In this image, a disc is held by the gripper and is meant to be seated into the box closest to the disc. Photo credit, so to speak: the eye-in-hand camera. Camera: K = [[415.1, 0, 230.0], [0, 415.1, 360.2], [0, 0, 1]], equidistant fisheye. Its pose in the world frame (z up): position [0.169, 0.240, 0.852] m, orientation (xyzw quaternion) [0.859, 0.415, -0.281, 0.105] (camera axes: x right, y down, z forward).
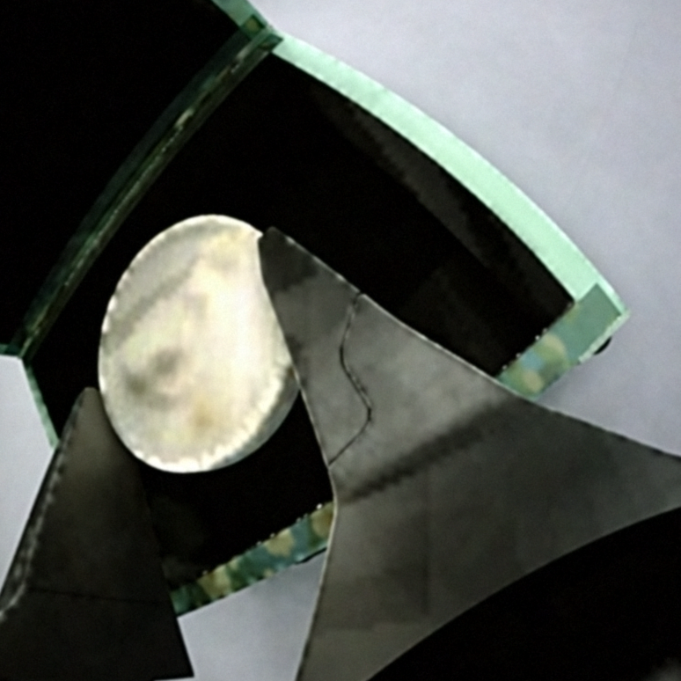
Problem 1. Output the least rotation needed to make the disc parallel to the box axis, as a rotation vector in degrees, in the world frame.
[1, 6, 0]
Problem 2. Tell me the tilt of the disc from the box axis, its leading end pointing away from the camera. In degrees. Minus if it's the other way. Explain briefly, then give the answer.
Leading end at (201, 344)
10 mm back along its center line: (170, 336)
If it were straight, that would be at (171, 340)
The difference has a component of 2.0 px away from the camera
At about 3.42 px/mm, that's 2.0 / 3.42 = 0.6 mm
Its rear end leans asin(0.6 / 10) = 3° that way, so its leading end points towards the camera
Final answer: -3
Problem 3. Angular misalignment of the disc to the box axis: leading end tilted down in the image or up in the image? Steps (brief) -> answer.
Leading end at (201, 344)
10 mm back along its center line: (170, 336)
If it were straight, that would be at (171, 340)
The difference has a component of 4.2 px up in the image
At about 4.73 px/mm, that's 4.2 / 4.73 = 0.9 mm
Its rear end leans asin(0.9 / 10) = 5° that way, so its leading end points down in the image
Final answer: Down
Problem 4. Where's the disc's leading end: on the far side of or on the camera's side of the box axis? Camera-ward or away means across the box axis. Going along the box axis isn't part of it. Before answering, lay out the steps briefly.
Leading end at (201, 344), box at (194, 340)
Gap along the axis ≈ 8.4 mm
Pushed straight in, it lands at (222, 347)
Its miss has a component of 28.7 px towards the camera
Scale that way ≈ 3.11 px/mm
Offset = 28.7 / 3.11 = 9.2 mm
Final answer: Camera's side
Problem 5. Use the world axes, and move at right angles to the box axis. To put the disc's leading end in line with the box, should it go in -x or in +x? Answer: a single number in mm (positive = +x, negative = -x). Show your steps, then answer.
Move down in the image ≈ -0.7 mm, along [0.68, -0.73, 0.00]
Move away from the camera ≈ 9.2 mm, along [-0.73, -0.68, 0.00]
x: -0.7 × 0.68 + 9.2 × -0.73 = -7.2 mm
Final answer: -7.2
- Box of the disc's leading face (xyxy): [123, 229, 312, 469]
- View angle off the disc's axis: 43°
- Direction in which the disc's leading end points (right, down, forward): [0.60, 0.15, 0.78]
